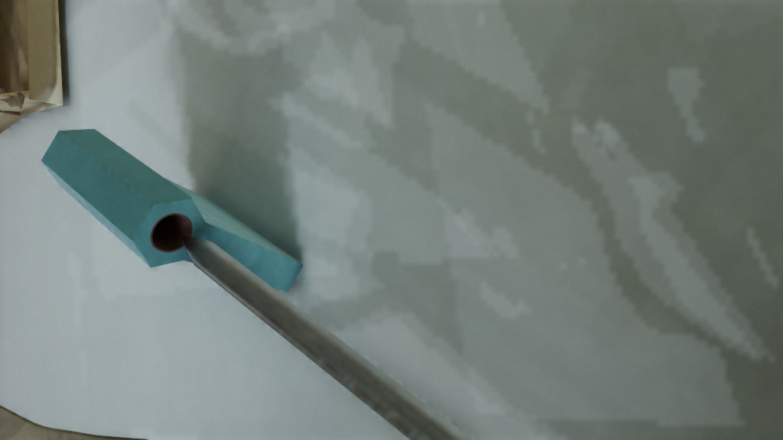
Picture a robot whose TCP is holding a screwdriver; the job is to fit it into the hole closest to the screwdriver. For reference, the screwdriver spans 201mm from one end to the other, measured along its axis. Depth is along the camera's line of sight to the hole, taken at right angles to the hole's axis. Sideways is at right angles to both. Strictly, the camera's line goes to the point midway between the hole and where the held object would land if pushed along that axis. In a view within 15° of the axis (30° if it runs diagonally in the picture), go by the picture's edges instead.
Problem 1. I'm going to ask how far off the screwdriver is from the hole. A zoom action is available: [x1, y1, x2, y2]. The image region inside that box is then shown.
[110, 160, 260, 310]
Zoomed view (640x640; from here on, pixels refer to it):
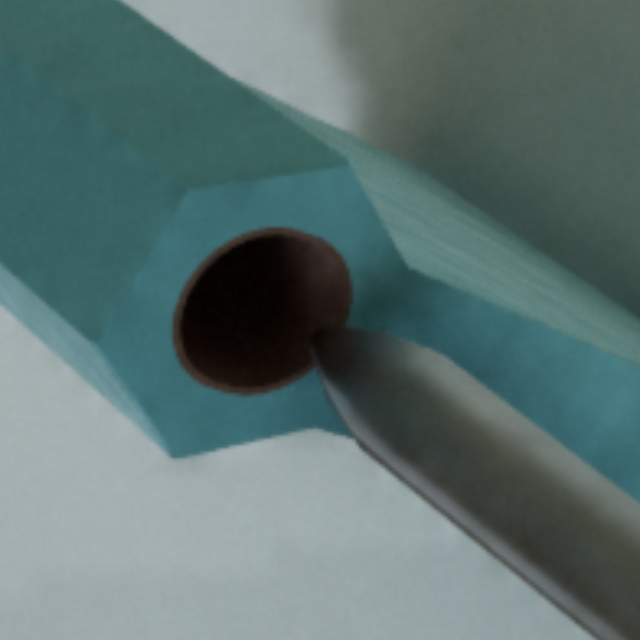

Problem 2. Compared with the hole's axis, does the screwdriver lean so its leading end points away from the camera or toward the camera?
Toward

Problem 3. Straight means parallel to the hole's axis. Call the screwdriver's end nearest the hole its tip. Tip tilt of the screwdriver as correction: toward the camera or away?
As correction, the tip should be tilted 4.4° away from the camera.

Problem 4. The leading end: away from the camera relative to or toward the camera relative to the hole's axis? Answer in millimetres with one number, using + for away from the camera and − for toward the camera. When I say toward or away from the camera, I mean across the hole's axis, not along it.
3.5

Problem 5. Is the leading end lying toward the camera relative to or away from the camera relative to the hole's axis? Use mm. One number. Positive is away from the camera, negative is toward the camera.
3.5

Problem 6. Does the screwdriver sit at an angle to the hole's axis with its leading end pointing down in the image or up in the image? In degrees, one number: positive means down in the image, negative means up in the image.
-0.4

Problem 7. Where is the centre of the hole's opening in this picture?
(264, 312)

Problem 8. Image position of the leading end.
(321, 338)

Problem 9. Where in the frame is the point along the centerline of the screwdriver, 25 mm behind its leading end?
(618, 576)

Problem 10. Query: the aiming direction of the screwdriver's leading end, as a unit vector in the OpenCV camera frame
[-0.74, -0.43, 0.52]

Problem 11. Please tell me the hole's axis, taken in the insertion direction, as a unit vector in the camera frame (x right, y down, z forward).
[-0.72, -0.39, 0.58]

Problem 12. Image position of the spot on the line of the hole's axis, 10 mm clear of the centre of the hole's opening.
(367, 394)

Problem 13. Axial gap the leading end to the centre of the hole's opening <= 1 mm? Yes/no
Yes

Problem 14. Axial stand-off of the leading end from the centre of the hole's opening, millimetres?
0.5 mm

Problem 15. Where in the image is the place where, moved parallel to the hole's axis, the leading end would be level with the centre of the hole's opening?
(317, 334)
